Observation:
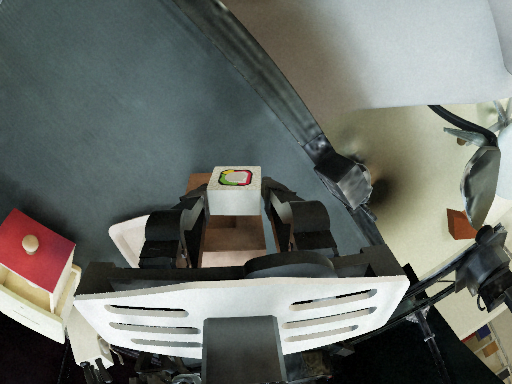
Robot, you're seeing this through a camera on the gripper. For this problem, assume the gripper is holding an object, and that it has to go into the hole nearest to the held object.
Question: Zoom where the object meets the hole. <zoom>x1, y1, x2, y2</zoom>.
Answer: <zoom>150, 130, 330, 310</zoom>
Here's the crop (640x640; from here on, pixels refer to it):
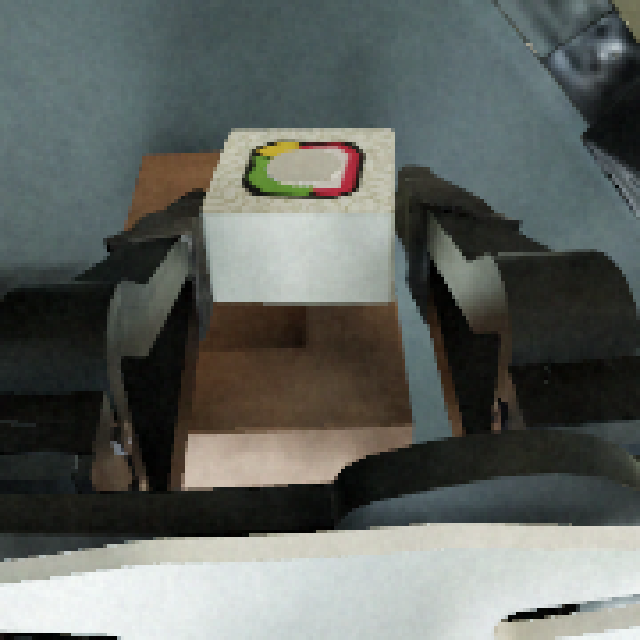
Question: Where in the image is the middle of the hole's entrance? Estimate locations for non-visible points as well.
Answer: (224, 293)
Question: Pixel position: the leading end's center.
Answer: (309, 254)
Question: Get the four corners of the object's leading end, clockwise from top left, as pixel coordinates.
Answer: (238, 212), (394, 211), (394, 305), (211, 304)
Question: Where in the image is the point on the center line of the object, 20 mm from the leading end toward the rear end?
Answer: (304, 174)
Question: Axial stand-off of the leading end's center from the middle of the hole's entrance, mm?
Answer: 13.9 mm
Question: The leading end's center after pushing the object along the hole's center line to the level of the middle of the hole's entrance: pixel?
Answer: (312, 302)
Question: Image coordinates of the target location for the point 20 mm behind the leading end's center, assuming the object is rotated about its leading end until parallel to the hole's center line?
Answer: (304, 178)
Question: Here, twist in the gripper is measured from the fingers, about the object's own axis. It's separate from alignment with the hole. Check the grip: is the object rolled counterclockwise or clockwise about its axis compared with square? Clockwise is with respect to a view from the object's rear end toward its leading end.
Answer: Clockwise
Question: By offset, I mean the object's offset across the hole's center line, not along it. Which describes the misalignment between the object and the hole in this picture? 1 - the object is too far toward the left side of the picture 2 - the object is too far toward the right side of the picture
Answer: 2
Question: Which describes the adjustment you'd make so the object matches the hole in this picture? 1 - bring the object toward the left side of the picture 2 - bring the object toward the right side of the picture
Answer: 1
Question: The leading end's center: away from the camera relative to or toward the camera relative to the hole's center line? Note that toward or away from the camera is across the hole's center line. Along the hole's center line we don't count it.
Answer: Toward
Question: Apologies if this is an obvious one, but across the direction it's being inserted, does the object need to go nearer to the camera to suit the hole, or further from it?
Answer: further
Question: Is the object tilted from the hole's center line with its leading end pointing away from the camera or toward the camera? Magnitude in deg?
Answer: Toward, 6°
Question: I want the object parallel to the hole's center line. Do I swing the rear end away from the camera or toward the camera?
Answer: Toward
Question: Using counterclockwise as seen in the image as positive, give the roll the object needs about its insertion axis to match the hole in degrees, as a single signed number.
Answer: 5
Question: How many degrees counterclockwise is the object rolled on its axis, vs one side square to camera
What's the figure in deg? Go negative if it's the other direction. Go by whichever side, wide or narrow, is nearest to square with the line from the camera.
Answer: -6
